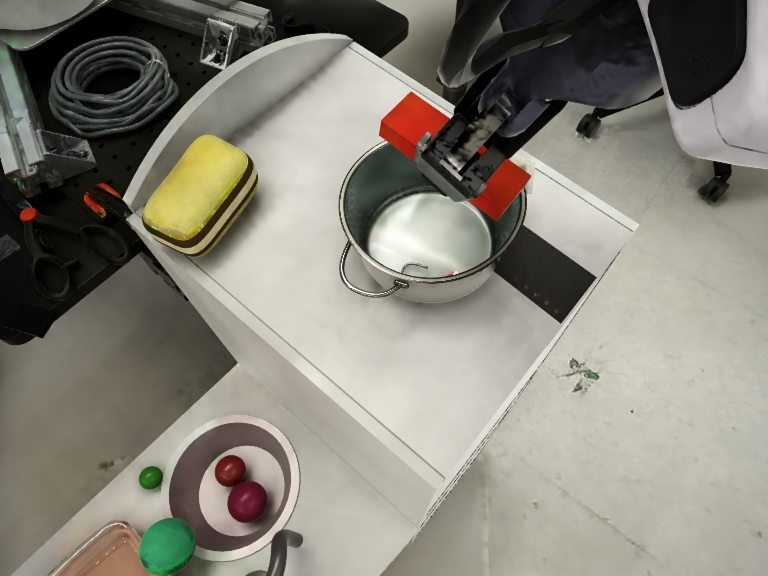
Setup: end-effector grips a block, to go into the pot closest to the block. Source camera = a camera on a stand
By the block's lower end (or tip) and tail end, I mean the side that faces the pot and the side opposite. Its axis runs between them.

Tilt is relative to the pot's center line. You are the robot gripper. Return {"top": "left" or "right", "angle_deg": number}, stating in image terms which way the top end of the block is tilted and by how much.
{"top": "right", "angle_deg": 9}
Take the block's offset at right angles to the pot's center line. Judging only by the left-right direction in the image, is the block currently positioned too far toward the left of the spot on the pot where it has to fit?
No
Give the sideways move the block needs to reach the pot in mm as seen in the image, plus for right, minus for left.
-9 mm
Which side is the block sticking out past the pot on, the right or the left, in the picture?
right
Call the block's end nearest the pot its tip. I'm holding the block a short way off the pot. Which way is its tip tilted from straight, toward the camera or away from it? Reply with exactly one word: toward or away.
away
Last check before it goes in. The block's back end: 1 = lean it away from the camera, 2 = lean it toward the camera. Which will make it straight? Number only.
1
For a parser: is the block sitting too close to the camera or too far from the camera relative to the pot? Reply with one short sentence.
It is too far from the camera.
